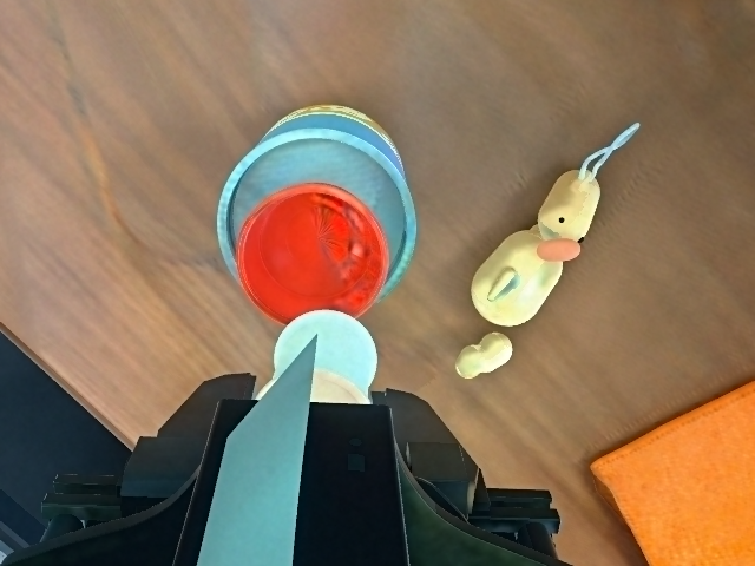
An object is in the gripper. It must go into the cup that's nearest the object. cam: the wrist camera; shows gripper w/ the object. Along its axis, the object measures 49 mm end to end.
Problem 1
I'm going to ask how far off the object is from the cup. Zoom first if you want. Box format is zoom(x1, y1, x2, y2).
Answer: zoom(180, 120, 590, 530)
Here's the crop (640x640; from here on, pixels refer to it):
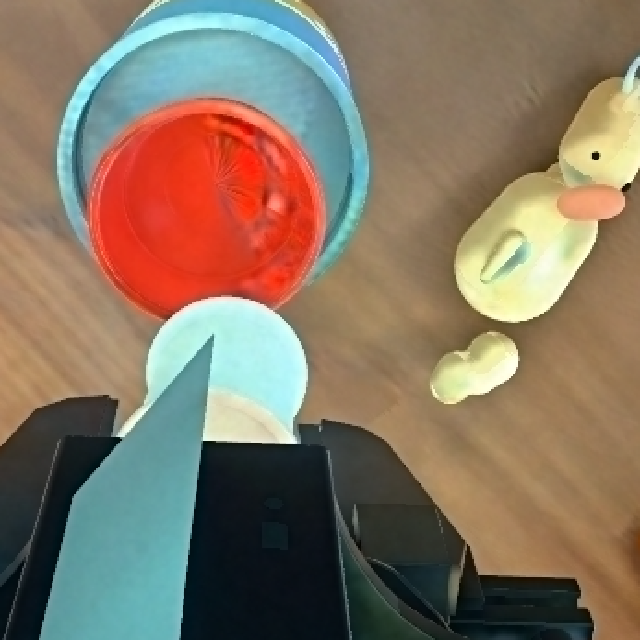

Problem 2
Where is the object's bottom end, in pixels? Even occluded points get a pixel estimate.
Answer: (227, 372)

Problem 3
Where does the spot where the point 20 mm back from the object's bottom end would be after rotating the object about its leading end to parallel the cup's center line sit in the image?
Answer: (221, 421)

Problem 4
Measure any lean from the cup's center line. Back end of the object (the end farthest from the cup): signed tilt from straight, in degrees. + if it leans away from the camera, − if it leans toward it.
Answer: -4°

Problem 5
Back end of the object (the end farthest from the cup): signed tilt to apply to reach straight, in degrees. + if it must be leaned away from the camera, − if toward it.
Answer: 4°

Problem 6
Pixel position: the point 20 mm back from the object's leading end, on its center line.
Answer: (219, 412)

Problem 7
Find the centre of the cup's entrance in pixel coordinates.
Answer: (206, 219)

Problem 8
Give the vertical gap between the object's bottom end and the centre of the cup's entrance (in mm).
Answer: 27.2 mm

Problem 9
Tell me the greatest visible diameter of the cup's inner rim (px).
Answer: 217 px

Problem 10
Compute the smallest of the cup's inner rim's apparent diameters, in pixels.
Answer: 205 px

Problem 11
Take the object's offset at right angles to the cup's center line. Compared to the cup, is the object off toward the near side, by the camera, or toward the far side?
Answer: Toward the far side, 19.7 mm.

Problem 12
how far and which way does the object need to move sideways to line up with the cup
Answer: 8.7 mm left

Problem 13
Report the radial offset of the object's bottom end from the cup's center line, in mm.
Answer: 21.5 mm
